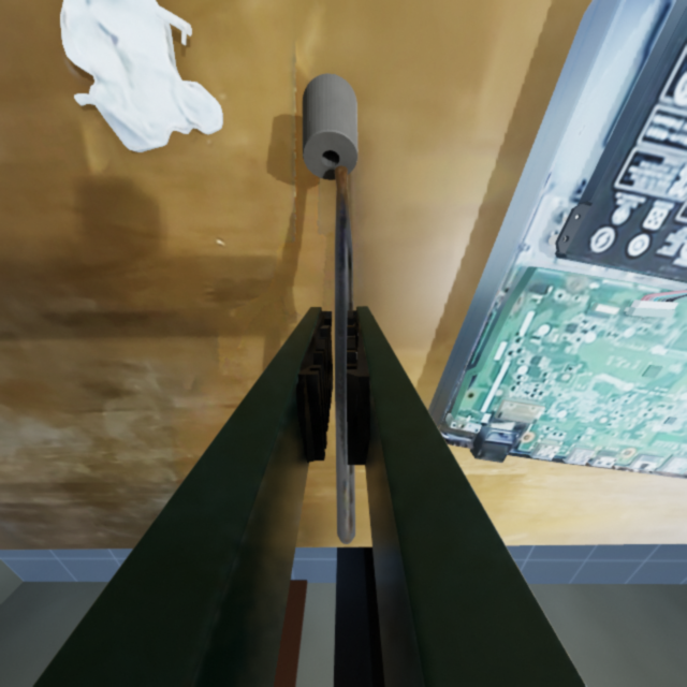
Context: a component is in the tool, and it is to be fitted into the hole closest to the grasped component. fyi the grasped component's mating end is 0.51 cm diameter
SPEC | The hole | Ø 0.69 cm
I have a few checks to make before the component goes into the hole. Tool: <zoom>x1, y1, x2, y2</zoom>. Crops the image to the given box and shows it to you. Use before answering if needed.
<zoom>270, 120, 400, 250</zoom>
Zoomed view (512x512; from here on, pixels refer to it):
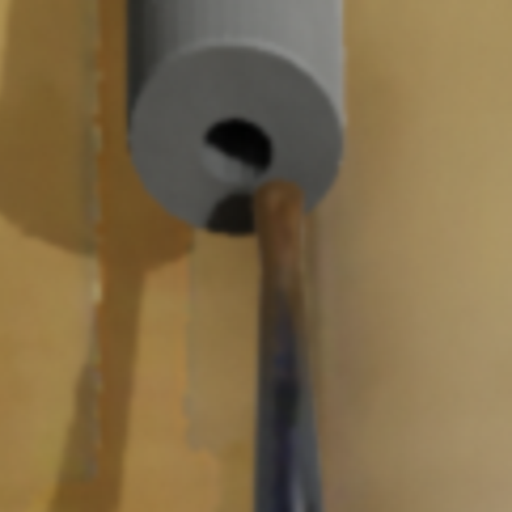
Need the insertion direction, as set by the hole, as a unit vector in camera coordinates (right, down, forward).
[-0.01, -1.00, 0.03]
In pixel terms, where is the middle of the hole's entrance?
(236, 152)
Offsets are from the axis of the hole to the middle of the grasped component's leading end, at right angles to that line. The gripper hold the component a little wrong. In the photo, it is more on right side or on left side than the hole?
Right side
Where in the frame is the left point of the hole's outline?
(199, 152)
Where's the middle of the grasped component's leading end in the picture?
(278, 200)
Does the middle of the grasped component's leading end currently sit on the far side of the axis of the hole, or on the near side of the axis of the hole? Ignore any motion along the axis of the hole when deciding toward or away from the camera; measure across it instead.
Far side
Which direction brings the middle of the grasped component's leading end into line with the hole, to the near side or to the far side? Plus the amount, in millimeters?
Near side, 2 mm
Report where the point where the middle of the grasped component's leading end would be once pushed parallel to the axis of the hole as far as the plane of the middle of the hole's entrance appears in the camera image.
(277, 172)
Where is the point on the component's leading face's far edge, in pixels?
(277, 221)
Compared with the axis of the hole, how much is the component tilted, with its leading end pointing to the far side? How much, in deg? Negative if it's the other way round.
-1
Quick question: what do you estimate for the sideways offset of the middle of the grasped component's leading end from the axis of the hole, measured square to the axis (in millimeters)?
5 mm
